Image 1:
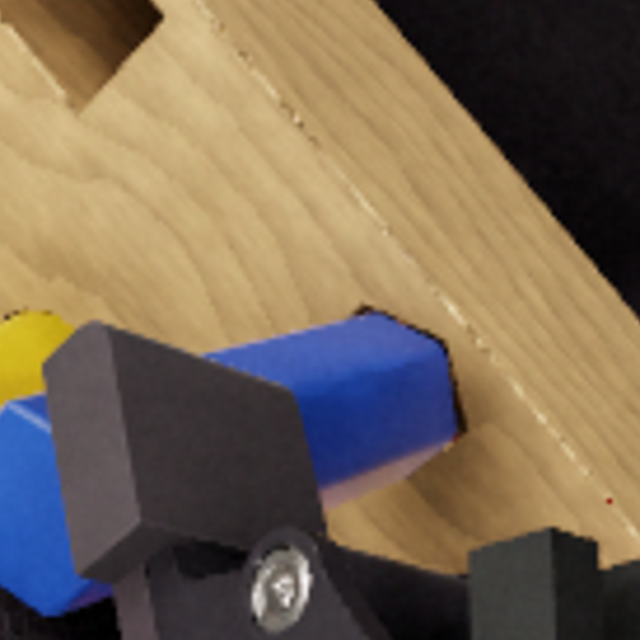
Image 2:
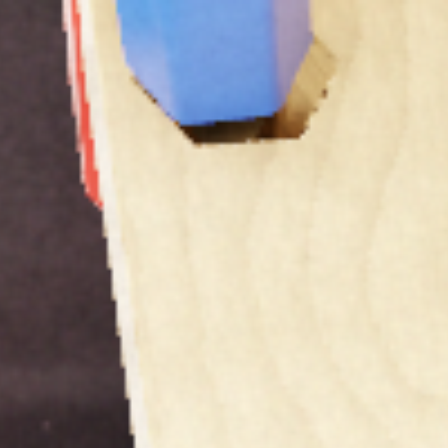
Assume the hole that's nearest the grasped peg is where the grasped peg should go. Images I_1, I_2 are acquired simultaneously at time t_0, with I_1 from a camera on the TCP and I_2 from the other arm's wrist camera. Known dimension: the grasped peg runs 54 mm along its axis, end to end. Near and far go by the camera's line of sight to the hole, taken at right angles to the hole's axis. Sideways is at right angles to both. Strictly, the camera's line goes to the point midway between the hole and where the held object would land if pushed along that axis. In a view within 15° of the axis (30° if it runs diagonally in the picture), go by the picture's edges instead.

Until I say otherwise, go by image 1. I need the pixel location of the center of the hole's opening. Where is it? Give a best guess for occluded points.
(386, 391)

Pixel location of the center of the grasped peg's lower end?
(389, 395)

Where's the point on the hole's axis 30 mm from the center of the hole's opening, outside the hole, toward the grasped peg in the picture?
(234, 509)

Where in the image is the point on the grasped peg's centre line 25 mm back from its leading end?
(244, 442)

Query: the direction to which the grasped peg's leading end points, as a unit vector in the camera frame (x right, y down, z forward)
[0.52, -0.11, 0.85]

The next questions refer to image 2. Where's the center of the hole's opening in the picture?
(235, 72)

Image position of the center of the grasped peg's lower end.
(218, 50)

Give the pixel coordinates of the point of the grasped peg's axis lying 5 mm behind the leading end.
(214, 17)

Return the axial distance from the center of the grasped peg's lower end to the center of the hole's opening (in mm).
2.2

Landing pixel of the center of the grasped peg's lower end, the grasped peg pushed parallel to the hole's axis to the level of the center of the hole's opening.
(218, 68)

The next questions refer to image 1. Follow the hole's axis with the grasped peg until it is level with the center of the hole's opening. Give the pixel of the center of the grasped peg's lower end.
(399, 388)

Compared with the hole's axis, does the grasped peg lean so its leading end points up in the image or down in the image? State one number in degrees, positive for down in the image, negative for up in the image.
+11

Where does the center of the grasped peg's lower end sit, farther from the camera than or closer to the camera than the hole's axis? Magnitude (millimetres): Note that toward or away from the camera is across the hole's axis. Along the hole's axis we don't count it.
1.4 mm closer

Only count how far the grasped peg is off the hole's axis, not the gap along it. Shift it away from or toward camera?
Away

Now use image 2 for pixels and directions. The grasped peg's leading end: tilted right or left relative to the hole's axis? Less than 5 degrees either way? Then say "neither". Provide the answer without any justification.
neither
